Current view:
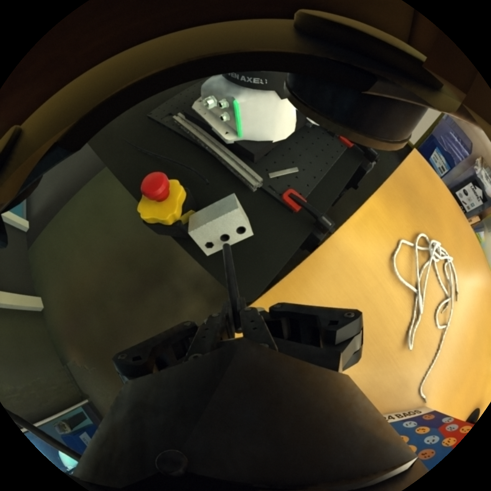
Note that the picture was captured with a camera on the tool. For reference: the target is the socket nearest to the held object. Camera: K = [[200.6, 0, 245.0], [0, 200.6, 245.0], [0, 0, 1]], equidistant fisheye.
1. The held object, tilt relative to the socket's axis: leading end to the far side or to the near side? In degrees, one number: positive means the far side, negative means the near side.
7
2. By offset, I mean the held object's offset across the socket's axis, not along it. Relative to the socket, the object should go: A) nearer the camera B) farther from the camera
A
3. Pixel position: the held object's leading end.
(226, 245)
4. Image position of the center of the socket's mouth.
(224, 237)
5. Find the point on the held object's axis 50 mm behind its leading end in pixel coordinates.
(230, 272)
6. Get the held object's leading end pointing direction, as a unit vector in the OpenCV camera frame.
[-0.16, -0.57, 0.81]
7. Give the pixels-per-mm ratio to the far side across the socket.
0.6
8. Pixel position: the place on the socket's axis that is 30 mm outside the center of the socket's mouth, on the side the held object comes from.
(227, 253)
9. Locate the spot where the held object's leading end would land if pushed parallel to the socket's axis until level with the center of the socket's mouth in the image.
(225, 240)
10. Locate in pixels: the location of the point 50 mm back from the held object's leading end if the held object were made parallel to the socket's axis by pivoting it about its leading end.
(231, 275)
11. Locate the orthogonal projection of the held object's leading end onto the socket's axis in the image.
(225, 243)
